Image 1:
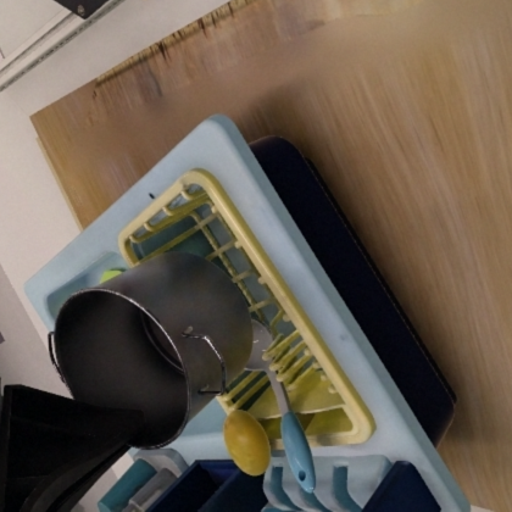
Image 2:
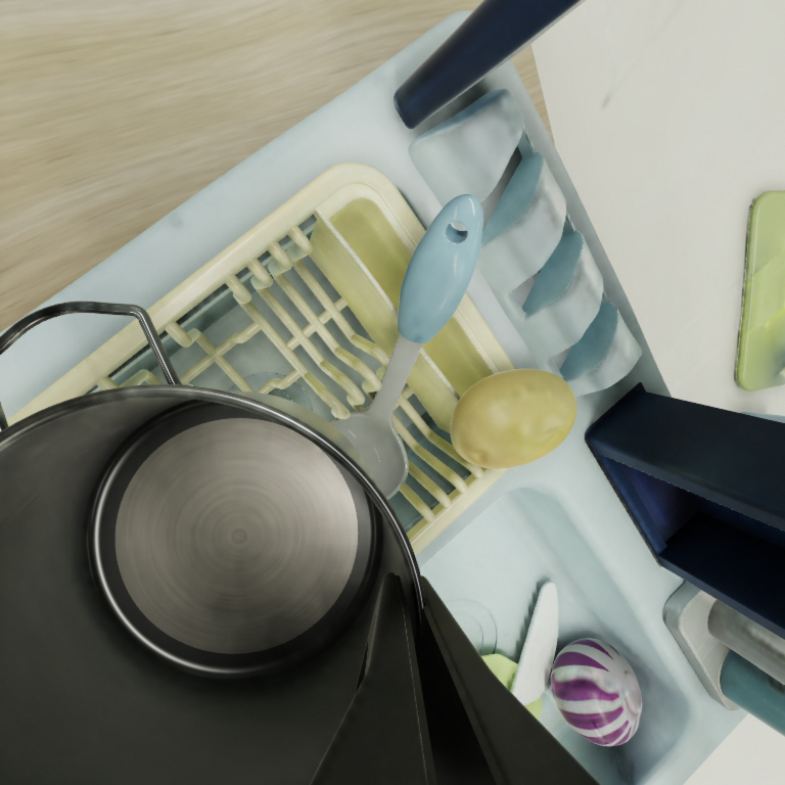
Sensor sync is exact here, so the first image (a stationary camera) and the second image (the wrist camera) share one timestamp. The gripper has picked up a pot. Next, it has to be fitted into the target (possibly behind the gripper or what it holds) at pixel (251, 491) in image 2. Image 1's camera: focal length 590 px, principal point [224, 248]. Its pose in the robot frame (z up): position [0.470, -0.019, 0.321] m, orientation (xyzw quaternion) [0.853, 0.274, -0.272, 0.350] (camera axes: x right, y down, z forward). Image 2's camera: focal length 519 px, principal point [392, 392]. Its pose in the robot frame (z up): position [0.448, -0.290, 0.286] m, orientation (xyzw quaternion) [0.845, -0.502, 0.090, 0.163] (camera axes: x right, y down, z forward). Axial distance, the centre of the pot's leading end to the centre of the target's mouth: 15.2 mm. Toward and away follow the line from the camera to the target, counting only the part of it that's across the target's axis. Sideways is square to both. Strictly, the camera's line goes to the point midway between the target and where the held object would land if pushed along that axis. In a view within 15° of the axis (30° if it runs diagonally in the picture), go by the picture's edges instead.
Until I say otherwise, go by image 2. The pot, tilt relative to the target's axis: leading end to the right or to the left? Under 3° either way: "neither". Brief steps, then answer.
Leading end at [239, 535]
50 mm back along its center line: [196, 601]
If it were straight, that would be at [249, 634]
The difference has a component of 48.3 px to the left
At about 4.84 px/mm, that's 48.3 / 4.84 = 10.0 mm
Its tail end leans asin(10.0 / 50) = 12° that way, so its leading end points to the right
So: right
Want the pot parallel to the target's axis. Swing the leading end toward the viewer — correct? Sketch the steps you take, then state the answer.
Leading end at [239, 535]
50 mm back along its center line: [196, 601]
If it were straight, that would be at [249, 634]
The difference has a component of 39.0 px toward the viewer
At about 4.02 px/mm, that's 39.0 / 4.02 = 9.7 mm
Its tail end leans asin(9.7 / 50) = 11° that way, so its leading end points away from the viewer
So: yes
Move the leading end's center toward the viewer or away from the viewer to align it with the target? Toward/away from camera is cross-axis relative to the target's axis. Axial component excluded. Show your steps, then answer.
Image 2: leading end at [239, 535], target at [251, 491]
Image 1: leading end at [192, 317], target at [219, 315]
Let g be the gap along the axis, d the offset away from image 2's camera, and s the offset to the right in image 2
s ≈ -5.4 mm
In image 2 it looks 12.8 mm out along the axis: 0.37 g + 0.93 d + 0.04 s = 12.8
In image 1 it looks 14.0 mm out along the axis: 0.84 g + 0.41 d + 0.37 s = 14.0
Solving: g = 15.2 mm, d = 8.0 mm
So: toward
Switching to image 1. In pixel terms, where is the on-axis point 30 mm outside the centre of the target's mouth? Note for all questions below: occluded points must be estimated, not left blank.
[187, 341]
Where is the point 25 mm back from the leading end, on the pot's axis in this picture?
[169, 334]
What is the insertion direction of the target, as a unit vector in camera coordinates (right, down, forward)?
[0.66, -0.45, 0.61]
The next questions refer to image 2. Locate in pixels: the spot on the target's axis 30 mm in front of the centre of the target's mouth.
[257, 529]
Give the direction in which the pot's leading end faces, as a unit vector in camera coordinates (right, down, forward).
[-0.10, -0.01, 0.99]
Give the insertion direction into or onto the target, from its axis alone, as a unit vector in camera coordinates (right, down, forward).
[-0.32, -0.19, 0.93]
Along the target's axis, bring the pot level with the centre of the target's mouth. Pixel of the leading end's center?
[237, 516]
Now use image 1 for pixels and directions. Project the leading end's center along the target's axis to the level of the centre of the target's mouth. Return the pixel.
[209, 305]
